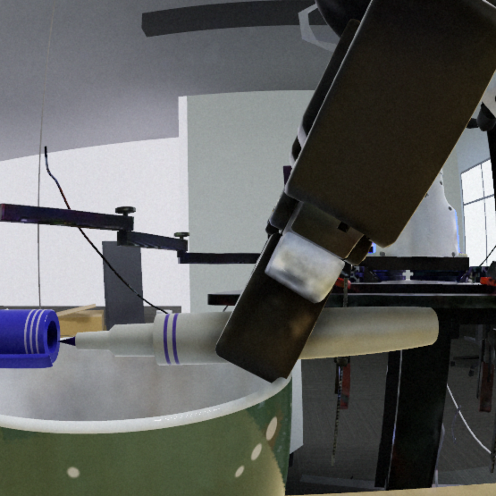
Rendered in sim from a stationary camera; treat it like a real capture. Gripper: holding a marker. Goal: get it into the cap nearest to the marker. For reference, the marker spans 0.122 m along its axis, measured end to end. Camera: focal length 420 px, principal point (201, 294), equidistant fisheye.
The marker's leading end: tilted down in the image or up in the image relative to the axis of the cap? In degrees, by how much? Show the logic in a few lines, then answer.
Leading end at (56, 341)
50 mm back along its center line: (207, 338)
If it were straight, that would be at (207, 343)
The difference has a component of 5.8 px up in the image
At about 3.19 px/mm, that's 5.8 / 3.19 = 1.8 mm
Its back end leans asin(1.8 / 50) = 2° that way, so its leading end points down in the image
=> down, 2°
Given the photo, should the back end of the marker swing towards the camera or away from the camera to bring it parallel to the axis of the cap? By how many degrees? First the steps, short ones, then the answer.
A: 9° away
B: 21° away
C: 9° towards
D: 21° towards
If it were straight, the marker would be seen about 72° from end-on
It's seen about 63° from end-on
Its back end leans 72 - 63 = 9° towards the camera, so its leading end points away from the camera
=> A
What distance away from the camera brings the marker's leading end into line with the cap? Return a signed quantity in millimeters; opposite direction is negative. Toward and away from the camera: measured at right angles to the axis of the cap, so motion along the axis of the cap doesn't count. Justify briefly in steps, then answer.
Leading end at (56, 341), cap at (52, 336)
Gap along the axis ≈ 1.8 mm
Pushed straight in, it lands at (51, 341)
Its miss has a component of 0.4 px towards the camera
Scale that way ≈ 0.94 px/mm
Offset = 0.4 / 0.94 = 0.4 mm
=> 0.4
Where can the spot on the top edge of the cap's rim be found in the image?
(52, 320)
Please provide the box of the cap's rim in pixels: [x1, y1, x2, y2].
[47, 320, 57, 353]
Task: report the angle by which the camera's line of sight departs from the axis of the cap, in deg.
71°
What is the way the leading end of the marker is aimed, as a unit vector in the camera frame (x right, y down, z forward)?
[-0.99, 0.05, 0.11]
